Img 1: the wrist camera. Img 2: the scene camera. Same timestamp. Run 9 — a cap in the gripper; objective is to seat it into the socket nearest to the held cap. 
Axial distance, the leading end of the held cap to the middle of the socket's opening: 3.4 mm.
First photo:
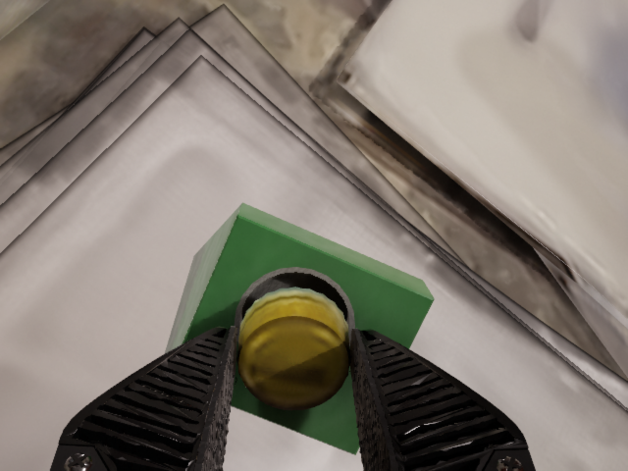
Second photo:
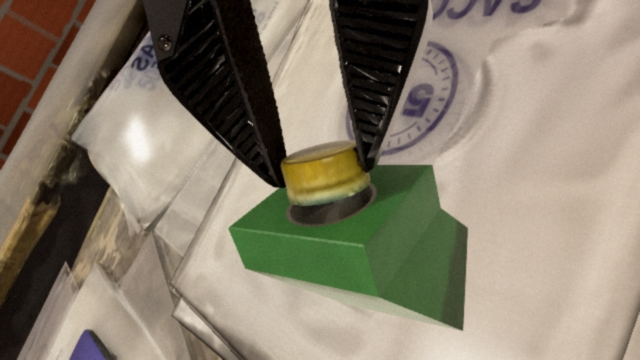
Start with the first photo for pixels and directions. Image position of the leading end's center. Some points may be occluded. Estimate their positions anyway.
(294, 336)

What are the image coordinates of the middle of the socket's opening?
(294, 325)

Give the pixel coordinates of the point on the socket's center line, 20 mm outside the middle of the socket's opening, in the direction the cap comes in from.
(294, 355)

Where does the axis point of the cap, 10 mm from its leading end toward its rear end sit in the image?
(294, 356)

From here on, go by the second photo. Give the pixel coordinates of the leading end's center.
(329, 189)

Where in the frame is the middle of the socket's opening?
(330, 201)

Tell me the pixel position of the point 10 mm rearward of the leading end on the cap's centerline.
(322, 161)

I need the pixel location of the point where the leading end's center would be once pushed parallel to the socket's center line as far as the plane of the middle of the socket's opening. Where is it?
(332, 198)

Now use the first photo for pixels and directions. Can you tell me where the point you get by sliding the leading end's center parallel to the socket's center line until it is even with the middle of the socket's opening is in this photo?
(294, 331)

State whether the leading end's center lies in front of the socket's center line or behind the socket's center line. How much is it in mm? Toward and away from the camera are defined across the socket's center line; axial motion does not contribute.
Behind, 2 mm

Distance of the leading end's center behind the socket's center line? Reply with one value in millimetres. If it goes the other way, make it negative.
2

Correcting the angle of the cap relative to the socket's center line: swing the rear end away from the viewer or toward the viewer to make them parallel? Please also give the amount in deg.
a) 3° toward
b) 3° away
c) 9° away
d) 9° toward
d
